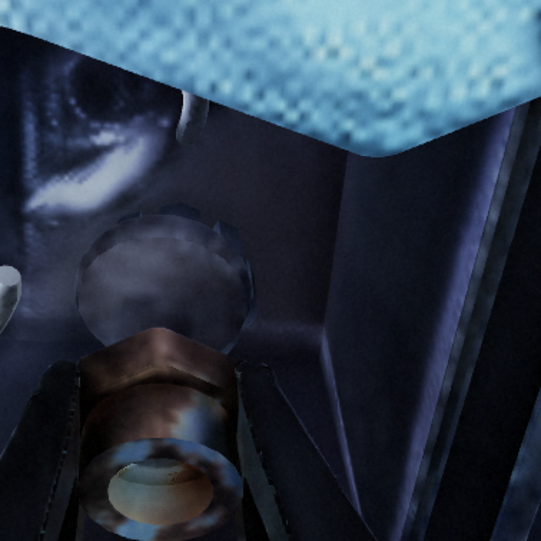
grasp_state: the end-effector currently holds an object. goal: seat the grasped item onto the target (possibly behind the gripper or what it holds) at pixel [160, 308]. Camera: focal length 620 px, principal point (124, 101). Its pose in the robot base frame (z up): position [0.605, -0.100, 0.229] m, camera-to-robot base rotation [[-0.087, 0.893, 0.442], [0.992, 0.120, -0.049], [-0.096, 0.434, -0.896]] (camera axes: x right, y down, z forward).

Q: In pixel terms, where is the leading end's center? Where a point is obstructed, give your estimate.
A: (157, 389)
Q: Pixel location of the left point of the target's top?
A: (75, 301)
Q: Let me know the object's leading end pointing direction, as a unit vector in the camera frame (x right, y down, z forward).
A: [0.02, -0.43, 0.90]
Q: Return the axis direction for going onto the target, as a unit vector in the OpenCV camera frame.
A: [0.10, -0.43, 0.90]
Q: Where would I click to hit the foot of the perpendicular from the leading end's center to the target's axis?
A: (156, 380)
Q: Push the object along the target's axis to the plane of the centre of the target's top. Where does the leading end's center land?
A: (161, 317)
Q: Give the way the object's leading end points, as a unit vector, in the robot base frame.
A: [0.01, -0.07, -1.00]
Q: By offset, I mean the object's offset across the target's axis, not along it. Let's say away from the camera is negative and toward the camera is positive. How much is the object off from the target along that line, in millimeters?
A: -2 mm
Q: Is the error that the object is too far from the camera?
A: Yes
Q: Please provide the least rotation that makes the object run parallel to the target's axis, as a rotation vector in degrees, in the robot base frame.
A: [4, 1, 0]
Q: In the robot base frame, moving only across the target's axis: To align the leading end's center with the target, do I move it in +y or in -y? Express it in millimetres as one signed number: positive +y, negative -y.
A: 0
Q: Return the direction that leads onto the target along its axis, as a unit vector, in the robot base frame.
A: [0.00, 0.00, -1.00]
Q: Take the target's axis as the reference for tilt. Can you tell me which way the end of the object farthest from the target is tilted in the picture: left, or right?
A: Right
